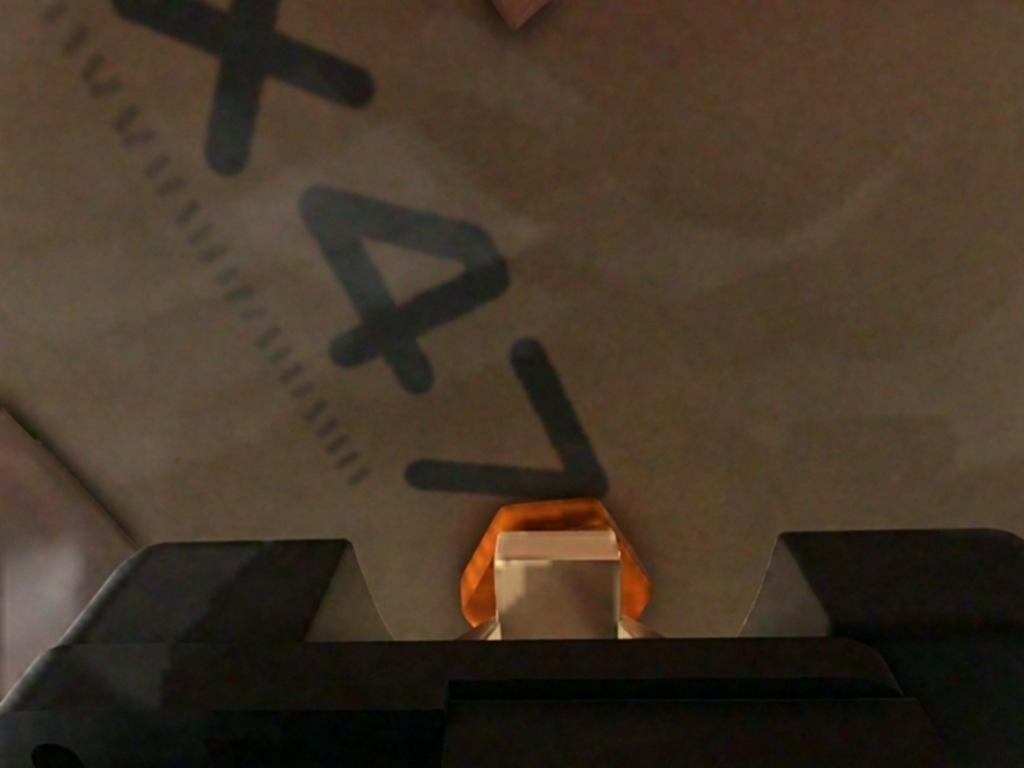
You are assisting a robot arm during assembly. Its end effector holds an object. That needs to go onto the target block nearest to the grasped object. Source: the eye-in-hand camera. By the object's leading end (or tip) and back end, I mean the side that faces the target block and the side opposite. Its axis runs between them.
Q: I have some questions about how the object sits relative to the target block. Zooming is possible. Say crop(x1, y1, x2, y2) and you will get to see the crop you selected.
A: crop(460, 388, 840, 768)
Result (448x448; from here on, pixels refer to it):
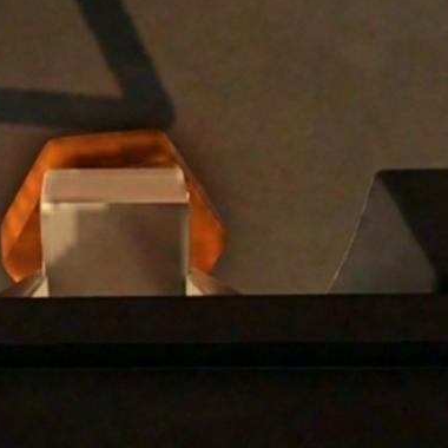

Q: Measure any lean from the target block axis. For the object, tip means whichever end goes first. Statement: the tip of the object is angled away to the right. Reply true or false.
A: true

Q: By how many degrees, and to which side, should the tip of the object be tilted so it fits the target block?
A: 7° to the left

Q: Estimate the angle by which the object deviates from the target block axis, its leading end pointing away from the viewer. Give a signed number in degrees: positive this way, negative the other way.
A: 8

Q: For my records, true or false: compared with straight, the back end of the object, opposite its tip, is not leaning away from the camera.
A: True

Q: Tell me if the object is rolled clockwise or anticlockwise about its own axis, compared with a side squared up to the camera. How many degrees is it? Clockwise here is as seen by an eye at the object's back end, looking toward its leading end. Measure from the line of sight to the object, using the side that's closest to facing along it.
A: 1° clockwise

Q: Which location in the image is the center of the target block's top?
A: [117, 253]

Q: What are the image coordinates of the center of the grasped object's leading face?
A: [116, 287]

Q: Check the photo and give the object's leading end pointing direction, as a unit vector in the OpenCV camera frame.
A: [0.05, -0.23, 0.97]

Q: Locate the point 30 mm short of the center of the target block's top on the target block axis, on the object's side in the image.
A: [144, 354]

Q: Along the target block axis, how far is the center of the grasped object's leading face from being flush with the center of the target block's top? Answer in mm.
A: 11 mm

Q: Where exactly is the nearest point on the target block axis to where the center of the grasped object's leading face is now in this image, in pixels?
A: [126, 286]

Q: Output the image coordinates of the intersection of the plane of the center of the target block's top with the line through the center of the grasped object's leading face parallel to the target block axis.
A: [107, 254]
